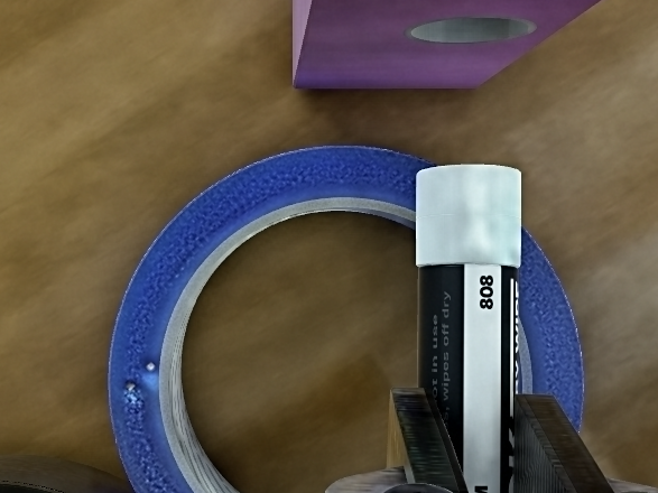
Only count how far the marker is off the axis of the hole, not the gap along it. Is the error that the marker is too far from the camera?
Yes
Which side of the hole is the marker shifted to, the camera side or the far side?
The far side, 2.3 mm.
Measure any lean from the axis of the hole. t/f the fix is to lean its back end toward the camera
false
